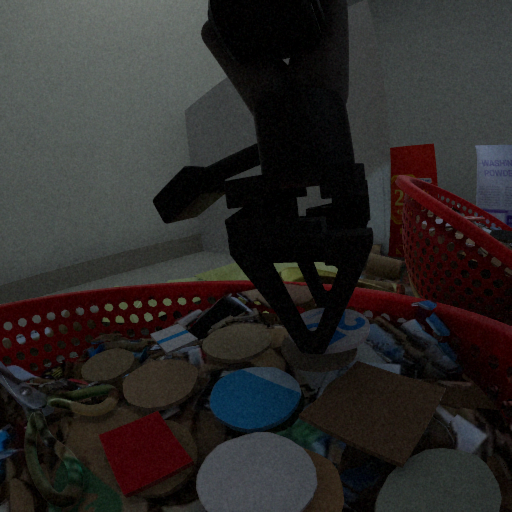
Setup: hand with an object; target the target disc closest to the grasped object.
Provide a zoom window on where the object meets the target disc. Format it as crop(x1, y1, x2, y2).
crop(260, 260, 430, 430)
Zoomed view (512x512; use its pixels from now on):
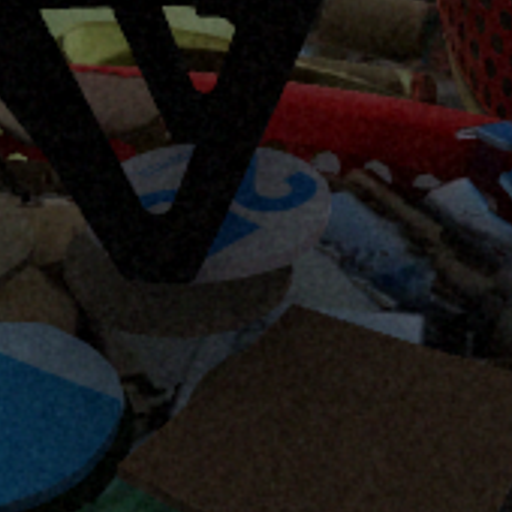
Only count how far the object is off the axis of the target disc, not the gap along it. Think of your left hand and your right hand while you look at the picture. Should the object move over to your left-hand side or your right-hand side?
It should move over to the left-hand side.
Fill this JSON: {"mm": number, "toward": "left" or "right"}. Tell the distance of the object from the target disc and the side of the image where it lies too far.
{"mm": 6.6, "toward": "right"}
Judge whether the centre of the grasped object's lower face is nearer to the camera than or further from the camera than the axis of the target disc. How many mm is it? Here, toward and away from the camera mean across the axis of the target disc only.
1.5 mm nearer
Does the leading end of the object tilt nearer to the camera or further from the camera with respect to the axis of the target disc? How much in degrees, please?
0°
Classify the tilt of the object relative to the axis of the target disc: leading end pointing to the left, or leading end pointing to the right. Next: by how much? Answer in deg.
1° left
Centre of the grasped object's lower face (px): (206, 210)
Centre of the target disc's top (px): (179, 254)
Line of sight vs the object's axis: 60°
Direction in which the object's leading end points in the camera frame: [0.11, 0.97, 0.22]
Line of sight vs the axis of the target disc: 57°
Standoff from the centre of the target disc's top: 12.6 mm
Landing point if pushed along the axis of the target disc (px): (207, 256)
